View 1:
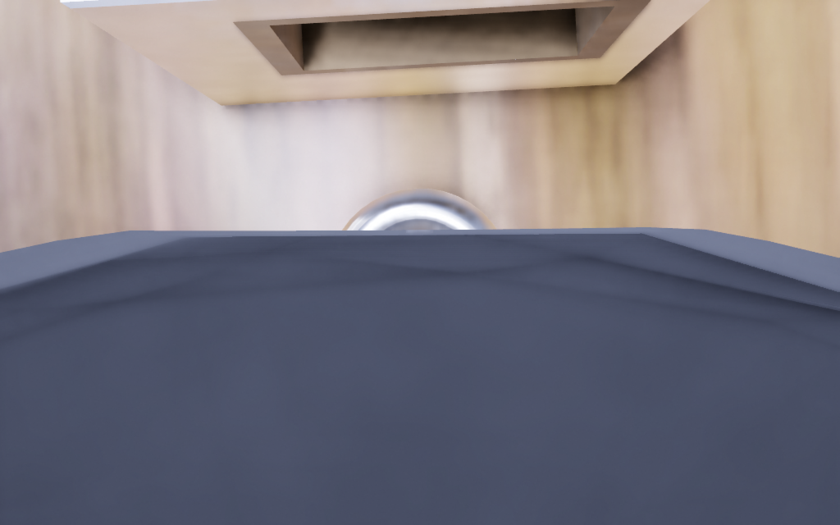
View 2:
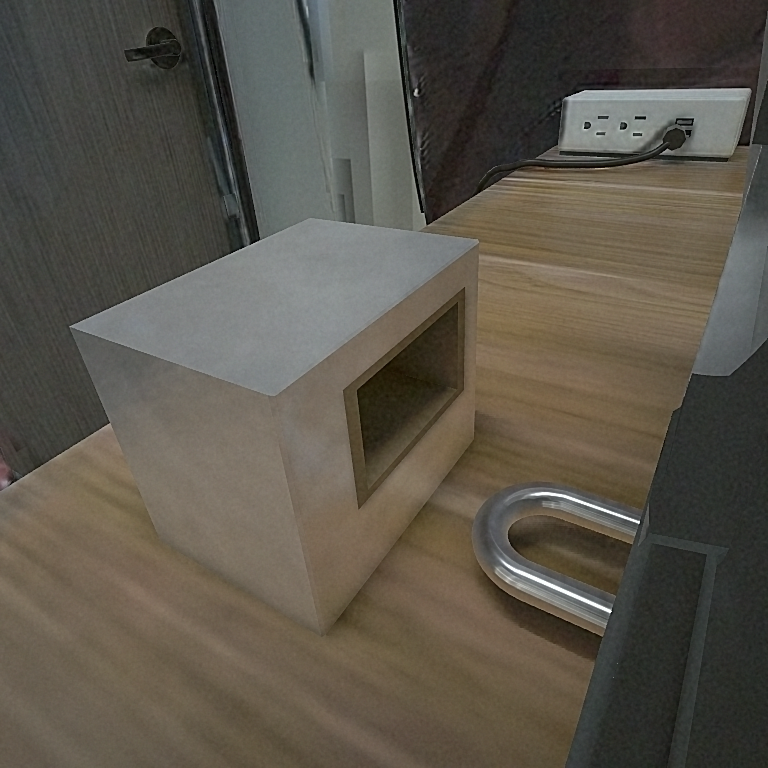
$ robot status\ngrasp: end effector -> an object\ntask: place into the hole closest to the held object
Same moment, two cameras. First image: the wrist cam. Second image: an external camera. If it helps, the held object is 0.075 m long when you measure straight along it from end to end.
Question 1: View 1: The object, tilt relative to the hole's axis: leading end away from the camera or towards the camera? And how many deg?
0.5° away
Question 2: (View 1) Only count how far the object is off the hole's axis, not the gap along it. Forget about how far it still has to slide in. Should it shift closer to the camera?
Yes
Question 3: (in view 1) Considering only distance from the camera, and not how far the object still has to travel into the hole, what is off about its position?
It is too far from the camera
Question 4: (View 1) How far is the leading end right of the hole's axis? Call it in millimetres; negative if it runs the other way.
-5.3
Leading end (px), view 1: (414,188)
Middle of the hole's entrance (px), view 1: (440,42)
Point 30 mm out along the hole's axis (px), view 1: (450,249)
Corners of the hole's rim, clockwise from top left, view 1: (269,25), (615,6), (577,55), (303,70)
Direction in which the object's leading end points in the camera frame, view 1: [-0.05, -1.00, -0.01]
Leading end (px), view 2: (478,512)
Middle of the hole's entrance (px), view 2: (415,389)
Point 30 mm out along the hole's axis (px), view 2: (541,426)
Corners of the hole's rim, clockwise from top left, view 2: (356,390), (457,301), (457,389), (368,489)
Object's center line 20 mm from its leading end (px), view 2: (562,544)
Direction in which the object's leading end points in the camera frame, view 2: [-0.84, -0.24, 0.48]
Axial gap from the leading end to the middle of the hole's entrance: 18.9 mm
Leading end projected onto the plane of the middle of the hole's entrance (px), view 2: (408,486)
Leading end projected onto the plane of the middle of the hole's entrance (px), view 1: (409,81)
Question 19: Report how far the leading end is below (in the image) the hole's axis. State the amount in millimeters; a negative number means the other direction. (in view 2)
+22.6
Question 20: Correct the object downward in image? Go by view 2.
No
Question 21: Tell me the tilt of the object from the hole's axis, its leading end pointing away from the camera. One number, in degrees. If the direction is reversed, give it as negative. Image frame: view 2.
+0.2
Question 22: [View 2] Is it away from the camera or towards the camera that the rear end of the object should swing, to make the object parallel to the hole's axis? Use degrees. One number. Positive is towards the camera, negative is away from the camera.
-0.2
